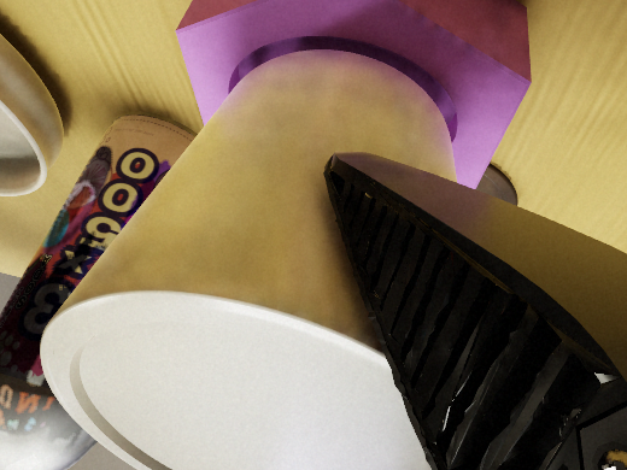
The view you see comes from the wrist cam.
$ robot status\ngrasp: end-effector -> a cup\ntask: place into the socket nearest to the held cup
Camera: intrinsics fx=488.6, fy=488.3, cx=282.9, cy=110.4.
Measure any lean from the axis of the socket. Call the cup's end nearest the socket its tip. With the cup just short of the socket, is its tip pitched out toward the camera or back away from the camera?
Back away from the camera
